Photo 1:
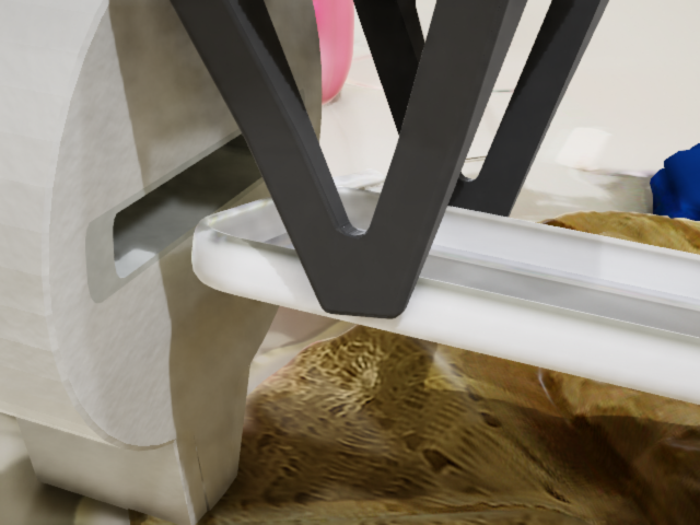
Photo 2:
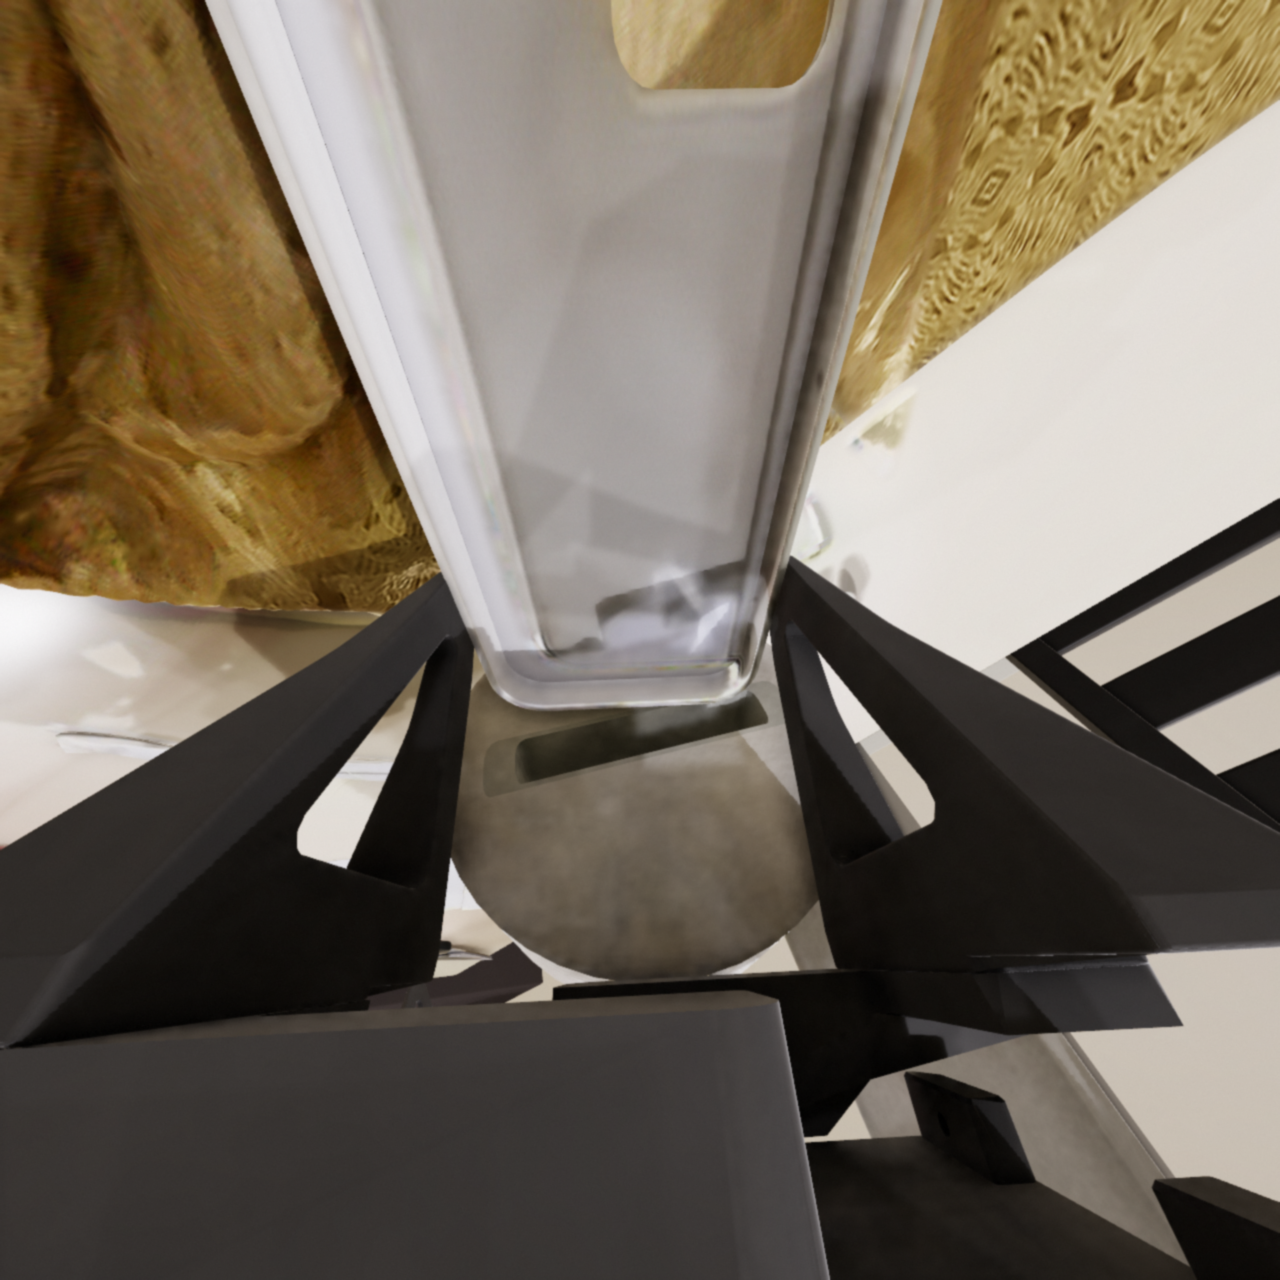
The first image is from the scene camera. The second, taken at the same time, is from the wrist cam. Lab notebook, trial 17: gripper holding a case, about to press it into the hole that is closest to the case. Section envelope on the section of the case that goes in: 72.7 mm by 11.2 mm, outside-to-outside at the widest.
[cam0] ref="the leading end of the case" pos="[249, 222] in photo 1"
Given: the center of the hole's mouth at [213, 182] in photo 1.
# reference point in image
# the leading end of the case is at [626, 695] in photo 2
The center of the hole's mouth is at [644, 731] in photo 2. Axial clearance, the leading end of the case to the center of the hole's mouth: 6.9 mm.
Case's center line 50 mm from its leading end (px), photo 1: [473, 270]
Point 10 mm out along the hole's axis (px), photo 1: [255, 191]
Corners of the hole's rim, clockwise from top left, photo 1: [111, 216], [290, 102], [289, 157], [115, 284]
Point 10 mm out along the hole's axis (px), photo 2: [645, 711]
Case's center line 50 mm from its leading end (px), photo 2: [618, 551]
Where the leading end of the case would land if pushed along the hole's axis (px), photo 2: [626, 709]
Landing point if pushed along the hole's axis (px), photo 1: [220, 216]
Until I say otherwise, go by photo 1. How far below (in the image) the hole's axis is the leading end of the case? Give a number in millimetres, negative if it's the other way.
+6.9
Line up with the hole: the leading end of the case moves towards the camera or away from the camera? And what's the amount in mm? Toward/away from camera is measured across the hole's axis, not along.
Towards, 6.8 mm
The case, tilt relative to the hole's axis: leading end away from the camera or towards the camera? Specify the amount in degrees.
Towards, 1°
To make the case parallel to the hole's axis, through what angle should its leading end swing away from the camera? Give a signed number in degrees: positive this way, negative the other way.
+1
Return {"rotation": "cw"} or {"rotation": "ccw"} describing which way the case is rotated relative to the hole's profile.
{"rotation": "cw"}
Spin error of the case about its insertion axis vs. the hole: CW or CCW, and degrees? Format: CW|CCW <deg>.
CW 13
